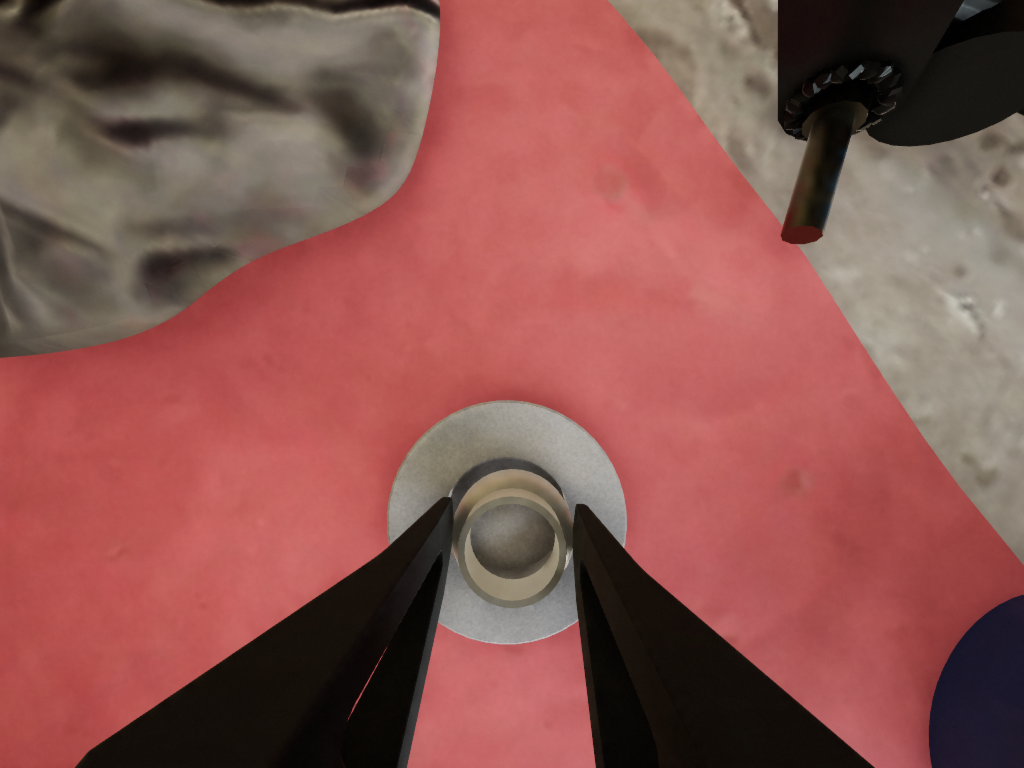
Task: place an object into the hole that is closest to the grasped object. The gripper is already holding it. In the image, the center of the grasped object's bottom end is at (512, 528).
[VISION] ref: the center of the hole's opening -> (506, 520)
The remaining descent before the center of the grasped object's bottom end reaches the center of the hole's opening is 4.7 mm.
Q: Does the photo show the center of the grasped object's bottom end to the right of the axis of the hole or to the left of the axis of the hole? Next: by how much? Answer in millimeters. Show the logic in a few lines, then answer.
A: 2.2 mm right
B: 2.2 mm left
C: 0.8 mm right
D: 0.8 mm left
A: Leading end at (512, 528), hole at (506, 520)
Gap along the axis ≈ 4.7 mm
Pushed straight in, it lands at (512, 523)
Its miss has a component of 6.5 px right
Scale that way ≈ 2.96 px/mm
Offset = 6.5 / 2.96 = 2.2 mm
Final answer: A

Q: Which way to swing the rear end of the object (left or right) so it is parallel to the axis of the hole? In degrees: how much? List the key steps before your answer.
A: Leading end at (512, 528)
10 mm back along its center line: (512, 540)
If it were straight, that would be at (512, 540)
The difference has a component of 0.4 px left
At about 3.37 px/mm, that's 0.4 / 3.37 = 0.1 mm
Its rear end leans asin(0.1 / 10) = 1° that way, so its leading end points right
Final answer: 1° right

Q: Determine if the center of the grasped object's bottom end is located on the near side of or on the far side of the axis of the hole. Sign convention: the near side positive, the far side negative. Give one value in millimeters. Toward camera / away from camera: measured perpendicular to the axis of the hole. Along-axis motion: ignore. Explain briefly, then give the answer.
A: Leading end at (512, 528), hole at (506, 520)
Gap along the axis ≈ 4.7 mm
Pushed straight in, it lands at (512, 523)
Its miss has a component of 1.8 px to the far side
Scale that way ≈ 3.01 px/mm
Offset = 1.8 / 3.01 = 0.6 mm
Final answer: -0.6
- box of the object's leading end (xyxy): [455, 469, 570, 587]
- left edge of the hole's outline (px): (443, 518)
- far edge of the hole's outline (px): (503, 586)
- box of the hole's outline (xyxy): [443, 457, 569, 585]
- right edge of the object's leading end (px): (571, 531)
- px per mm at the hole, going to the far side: 3.0
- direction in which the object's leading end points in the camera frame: [0.02, 0.05, 1.00]
